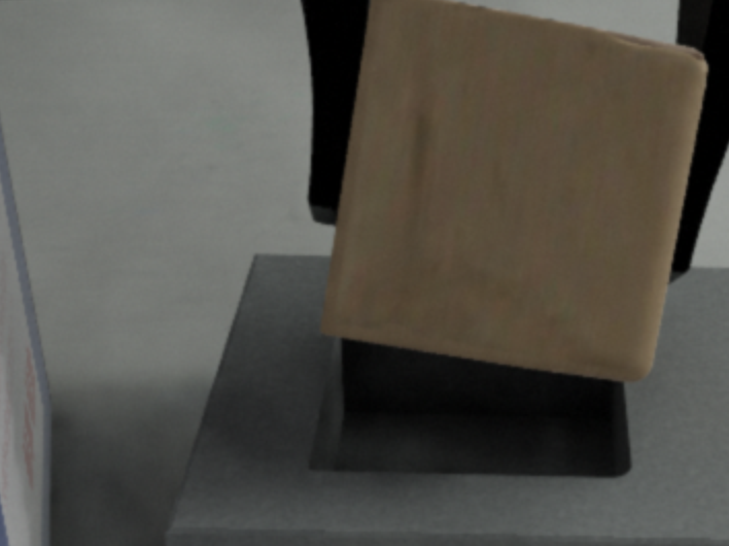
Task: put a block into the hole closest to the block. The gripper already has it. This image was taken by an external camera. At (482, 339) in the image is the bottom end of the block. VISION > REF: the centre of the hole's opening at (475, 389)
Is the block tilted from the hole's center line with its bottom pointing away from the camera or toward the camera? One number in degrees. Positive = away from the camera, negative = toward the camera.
-22

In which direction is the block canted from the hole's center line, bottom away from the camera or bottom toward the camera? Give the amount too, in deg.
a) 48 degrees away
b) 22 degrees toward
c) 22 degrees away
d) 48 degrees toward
b

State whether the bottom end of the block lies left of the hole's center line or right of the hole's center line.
right

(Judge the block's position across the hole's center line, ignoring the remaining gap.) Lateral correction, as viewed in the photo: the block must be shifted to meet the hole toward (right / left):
Left

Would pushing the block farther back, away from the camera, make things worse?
No

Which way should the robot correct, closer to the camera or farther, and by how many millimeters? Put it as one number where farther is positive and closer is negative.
+3.8 mm

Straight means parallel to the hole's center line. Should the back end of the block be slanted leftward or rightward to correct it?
It should be slanted leftward.

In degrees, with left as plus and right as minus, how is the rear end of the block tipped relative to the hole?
-9°

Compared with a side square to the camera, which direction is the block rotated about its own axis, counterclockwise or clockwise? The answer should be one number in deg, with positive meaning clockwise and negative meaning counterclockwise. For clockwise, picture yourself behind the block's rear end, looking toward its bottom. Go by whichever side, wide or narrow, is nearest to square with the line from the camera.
-3

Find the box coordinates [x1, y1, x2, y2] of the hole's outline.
[307, 312, 632, 478]

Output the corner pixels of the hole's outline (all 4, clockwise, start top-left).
(340, 312), (617, 320), (632, 478), (307, 470)

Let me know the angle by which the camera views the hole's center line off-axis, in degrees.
58 degrees

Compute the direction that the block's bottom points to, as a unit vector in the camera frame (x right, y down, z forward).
[-0.18, 0.97, 0.16]

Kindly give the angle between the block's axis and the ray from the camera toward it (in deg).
82 degrees

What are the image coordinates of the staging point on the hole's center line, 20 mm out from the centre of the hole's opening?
(476, 301)

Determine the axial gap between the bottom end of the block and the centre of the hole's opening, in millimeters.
13.8 mm

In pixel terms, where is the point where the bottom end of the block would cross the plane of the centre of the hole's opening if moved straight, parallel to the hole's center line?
(481, 399)

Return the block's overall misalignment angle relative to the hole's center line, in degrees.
24 degrees

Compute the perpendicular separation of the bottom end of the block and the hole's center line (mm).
4.0 mm
